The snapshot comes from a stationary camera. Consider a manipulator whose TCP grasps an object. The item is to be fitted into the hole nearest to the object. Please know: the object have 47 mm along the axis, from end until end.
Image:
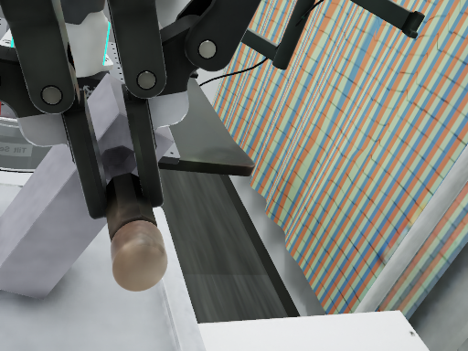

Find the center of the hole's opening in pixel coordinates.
(117, 163)
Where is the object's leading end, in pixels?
(124, 190)
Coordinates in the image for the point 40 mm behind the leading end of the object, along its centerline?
(141, 254)
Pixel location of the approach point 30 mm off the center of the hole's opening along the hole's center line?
(130, 214)
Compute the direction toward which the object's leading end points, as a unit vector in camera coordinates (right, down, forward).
[-0.31, -0.43, 0.85]
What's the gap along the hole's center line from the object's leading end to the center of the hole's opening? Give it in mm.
19 mm
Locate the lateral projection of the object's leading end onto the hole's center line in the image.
(125, 195)
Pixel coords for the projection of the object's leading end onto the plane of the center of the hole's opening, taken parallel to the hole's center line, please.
(115, 159)
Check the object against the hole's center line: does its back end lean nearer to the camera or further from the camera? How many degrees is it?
Nearer, 11.3 deg
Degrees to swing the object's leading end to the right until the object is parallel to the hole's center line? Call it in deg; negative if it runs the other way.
-0.3
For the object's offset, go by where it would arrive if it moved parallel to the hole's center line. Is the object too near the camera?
Yes
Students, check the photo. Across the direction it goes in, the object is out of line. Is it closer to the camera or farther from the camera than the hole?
Closer
